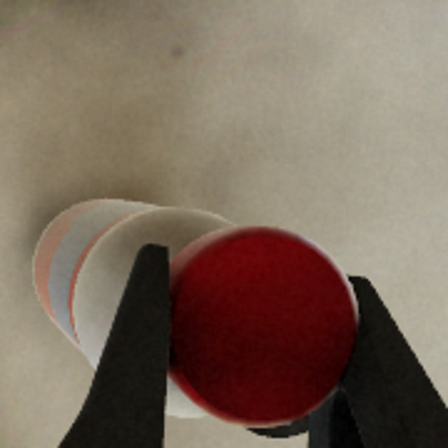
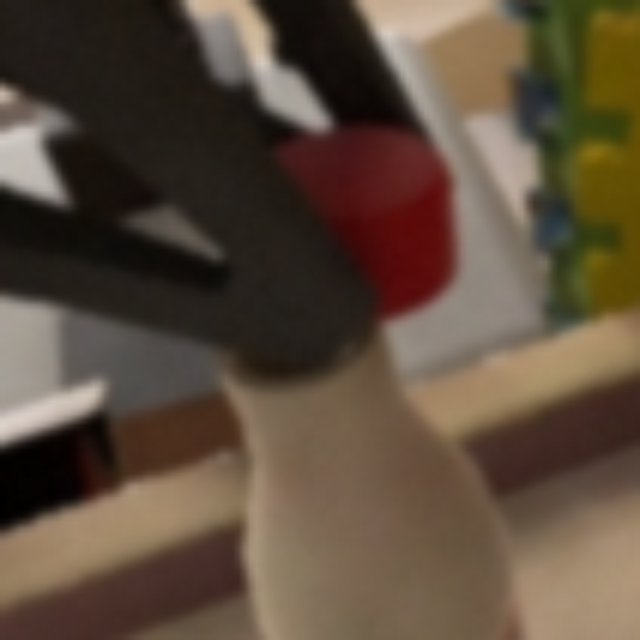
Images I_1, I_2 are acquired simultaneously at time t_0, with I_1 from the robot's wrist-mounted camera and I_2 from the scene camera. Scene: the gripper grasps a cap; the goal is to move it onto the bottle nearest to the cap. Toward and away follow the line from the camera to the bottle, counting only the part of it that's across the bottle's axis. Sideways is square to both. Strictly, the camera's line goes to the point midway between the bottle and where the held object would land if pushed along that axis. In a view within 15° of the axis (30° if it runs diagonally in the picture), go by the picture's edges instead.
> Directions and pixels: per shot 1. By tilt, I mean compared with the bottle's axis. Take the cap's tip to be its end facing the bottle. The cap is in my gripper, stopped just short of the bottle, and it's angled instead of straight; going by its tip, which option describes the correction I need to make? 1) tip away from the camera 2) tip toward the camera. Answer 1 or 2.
2
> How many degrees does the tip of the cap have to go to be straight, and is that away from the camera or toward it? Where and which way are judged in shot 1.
10°, toward the camera
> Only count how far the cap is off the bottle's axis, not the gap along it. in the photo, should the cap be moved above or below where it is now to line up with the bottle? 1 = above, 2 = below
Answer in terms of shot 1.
2
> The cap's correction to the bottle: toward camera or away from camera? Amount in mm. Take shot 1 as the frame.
Away from camera, 10 mm.
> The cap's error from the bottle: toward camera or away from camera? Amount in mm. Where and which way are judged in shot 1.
Toward camera, 10 mm.
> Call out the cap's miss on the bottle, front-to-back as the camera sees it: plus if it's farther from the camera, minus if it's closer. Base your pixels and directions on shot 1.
-10 mm
